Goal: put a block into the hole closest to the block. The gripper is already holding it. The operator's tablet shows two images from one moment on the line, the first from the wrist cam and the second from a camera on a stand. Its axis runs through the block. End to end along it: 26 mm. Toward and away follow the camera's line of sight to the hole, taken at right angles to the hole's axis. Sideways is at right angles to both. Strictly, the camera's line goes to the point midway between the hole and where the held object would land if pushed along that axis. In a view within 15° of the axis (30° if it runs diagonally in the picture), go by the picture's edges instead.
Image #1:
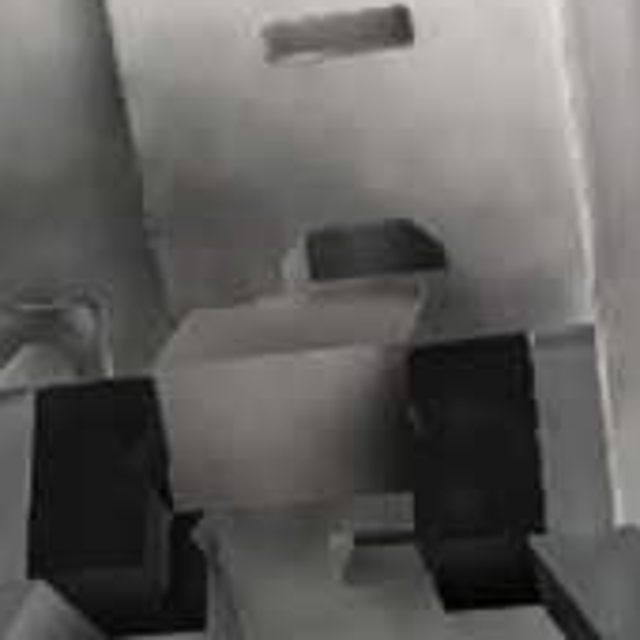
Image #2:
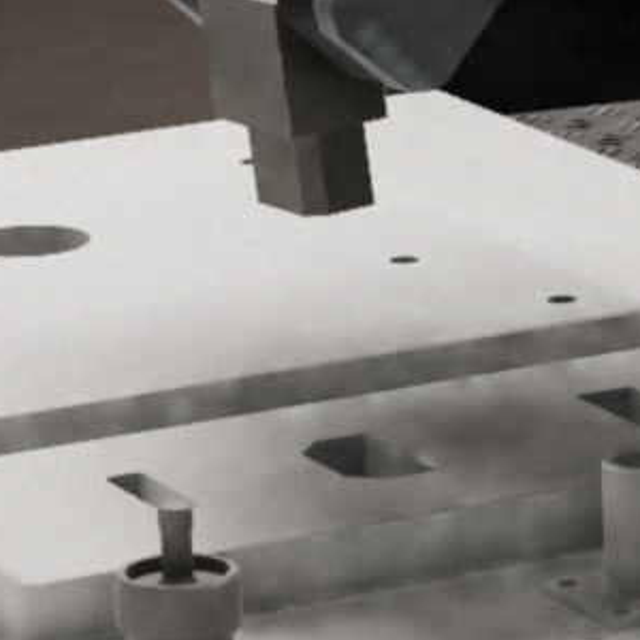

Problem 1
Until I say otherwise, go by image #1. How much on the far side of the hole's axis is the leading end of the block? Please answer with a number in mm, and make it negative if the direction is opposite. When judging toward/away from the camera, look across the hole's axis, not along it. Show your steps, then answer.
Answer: Image #1: leading end at (329, 332), hole at (364, 267)
Image #2: leading end at (312, 202), hole at (362, 457)
Let g be the gap along the axis, d the offset away from image #1's camera, and s the offset to the right in image #1
s ≈ -0.4 mm
In image #1 it looks 6.9 mm out along the axis: 0.37 g + 0.93 d = 6.9
In image #2 it looks 29.7 mm out along the axis: 0.96 g - 0.03 d + 0.28 s = 29.7
Solving: g = 30.9 mm, d = -4.9 mm
So: -4.9
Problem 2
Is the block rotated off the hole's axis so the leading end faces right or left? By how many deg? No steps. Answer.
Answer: 1° left
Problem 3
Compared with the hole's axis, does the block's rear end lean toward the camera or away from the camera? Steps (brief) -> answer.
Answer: If it were straight, the block would be seen about 24° from end-on
It's seen about 18° from end-on
Its rear end leans 24 - 18 = 6° toward the camera, so its leading end points away from the camera
So: toward
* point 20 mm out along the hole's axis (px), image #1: (334, 333)
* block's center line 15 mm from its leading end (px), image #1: (308, 384)
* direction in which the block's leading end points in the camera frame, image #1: [0.11, -0.26, 0.96]
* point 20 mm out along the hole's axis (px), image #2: (356, 291)
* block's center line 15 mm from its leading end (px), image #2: (294, 75)
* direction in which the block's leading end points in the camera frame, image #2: [0.13, 0.96, 0.25]
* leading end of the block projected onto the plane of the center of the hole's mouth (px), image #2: (321, 458)
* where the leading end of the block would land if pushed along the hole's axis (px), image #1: (378, 230)
